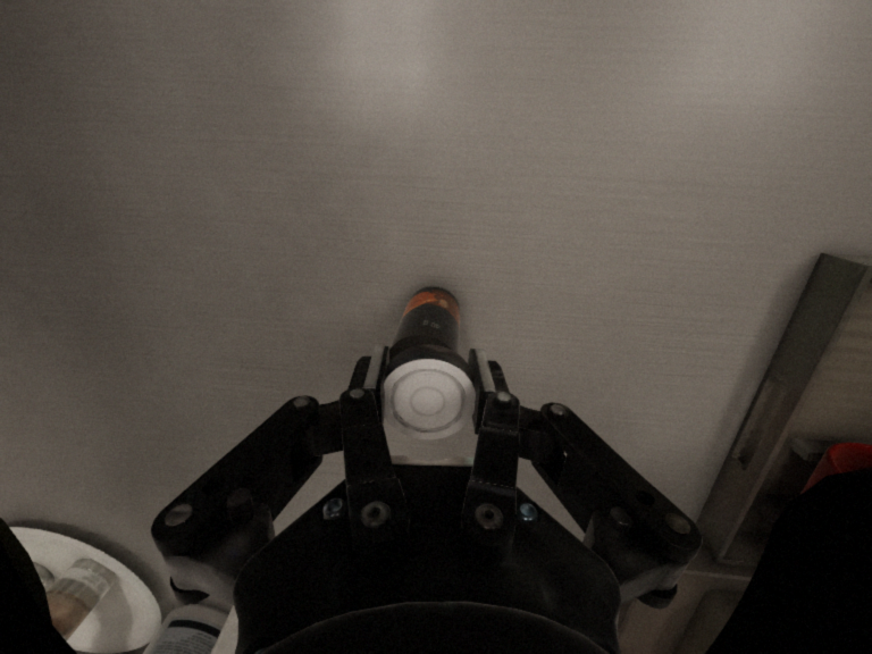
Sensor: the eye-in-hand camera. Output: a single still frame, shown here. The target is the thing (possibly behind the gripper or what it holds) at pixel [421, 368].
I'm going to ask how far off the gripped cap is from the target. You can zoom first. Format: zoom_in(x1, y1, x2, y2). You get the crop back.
zoom_in(320, 260, 530, 470)
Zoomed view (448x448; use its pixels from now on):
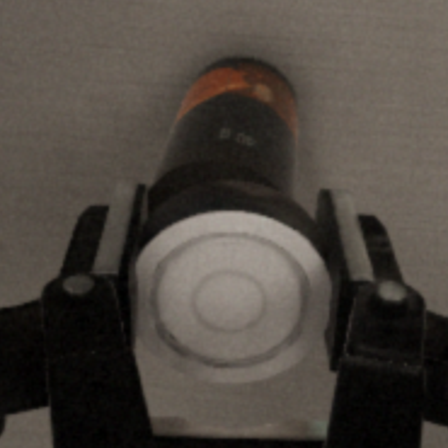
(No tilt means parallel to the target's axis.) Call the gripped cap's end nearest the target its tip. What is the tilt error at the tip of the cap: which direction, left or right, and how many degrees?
Left, 4.5°
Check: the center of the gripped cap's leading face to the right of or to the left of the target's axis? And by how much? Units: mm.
4.9 mm right
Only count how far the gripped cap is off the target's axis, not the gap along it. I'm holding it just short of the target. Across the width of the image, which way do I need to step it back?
To the left.
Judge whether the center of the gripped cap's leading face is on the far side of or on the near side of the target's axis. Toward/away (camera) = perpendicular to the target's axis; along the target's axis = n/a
near side
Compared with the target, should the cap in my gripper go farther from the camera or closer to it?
It should go farther from the camera.
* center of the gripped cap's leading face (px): (230, 266)
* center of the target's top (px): (215, 231)
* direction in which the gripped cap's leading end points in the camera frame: [0.00, -0.43, 0.90]
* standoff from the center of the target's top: 36.6 mm
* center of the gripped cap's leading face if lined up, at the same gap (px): (197, 316)
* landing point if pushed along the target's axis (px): (243, 186)
